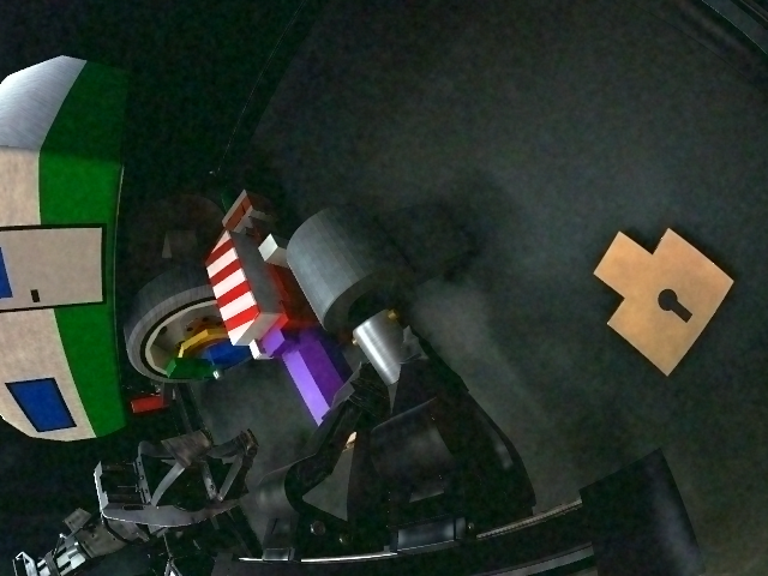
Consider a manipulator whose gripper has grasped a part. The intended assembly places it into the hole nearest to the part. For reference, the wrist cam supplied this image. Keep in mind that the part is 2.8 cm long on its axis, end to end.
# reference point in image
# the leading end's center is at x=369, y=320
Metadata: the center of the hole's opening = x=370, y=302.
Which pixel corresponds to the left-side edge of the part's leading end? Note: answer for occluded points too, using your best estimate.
x=351, y=332
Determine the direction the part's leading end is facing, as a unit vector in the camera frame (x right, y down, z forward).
[-0.55, -0.82, 0.16]
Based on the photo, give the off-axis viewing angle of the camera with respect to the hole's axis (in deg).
66°
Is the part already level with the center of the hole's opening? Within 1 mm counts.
no
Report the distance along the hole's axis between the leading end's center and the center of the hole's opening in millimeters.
6.3 mm
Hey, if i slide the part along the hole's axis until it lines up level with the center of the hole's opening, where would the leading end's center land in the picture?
x=362, y=309
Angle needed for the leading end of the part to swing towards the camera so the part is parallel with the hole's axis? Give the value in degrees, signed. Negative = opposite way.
-15
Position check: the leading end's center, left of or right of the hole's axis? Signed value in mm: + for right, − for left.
-4.6
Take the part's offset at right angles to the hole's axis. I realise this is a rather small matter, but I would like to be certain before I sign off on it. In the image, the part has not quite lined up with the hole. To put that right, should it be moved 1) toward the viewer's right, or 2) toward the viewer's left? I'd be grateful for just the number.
1
